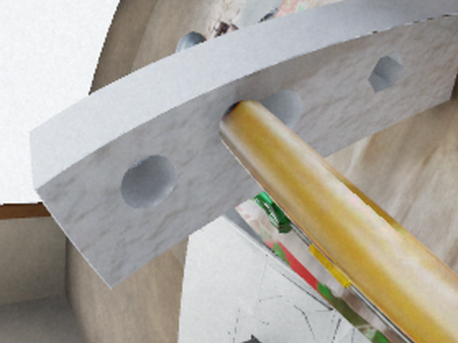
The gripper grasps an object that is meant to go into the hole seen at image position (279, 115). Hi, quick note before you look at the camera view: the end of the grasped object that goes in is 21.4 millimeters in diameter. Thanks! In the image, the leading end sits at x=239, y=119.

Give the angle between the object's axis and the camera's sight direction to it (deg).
42
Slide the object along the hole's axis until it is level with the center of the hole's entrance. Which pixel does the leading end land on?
x=228, y=107
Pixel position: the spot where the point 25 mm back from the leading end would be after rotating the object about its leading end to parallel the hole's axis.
x=268, y=153
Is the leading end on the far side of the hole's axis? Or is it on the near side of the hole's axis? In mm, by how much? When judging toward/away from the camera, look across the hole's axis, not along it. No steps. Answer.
24.7 mm to the near side
